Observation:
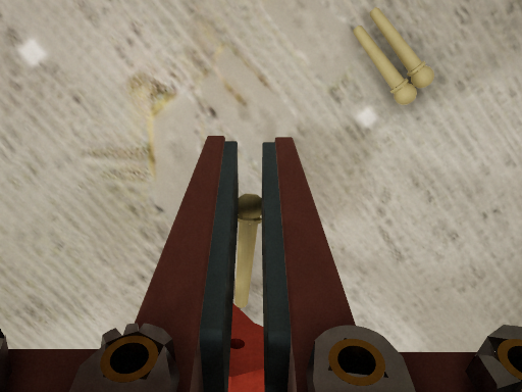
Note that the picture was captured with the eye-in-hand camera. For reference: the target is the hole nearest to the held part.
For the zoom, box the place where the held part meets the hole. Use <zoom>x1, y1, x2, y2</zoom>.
<zoom>110, 130, 360, 380</zoom>
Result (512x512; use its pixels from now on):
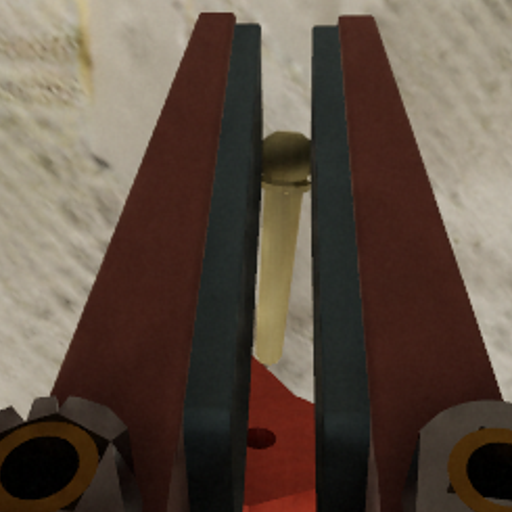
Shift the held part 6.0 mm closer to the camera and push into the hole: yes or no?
No. That move goes the wrong way. Tilt the held part's back end 7 degrees closer to the camera, pivoting on its leading end. Shift the held part 6.0 mm farther from the camera. Then slide it straight in.
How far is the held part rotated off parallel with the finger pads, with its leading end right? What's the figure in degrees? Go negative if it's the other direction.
-5
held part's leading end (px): (267, 361)
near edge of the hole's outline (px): (256, 449)
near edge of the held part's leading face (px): (267, 366)
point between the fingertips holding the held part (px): (286, 103)
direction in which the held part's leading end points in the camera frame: [-0.09, 0.98, 0.16]
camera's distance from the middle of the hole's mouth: 13.8 cm
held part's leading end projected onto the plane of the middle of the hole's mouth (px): (258, 464)
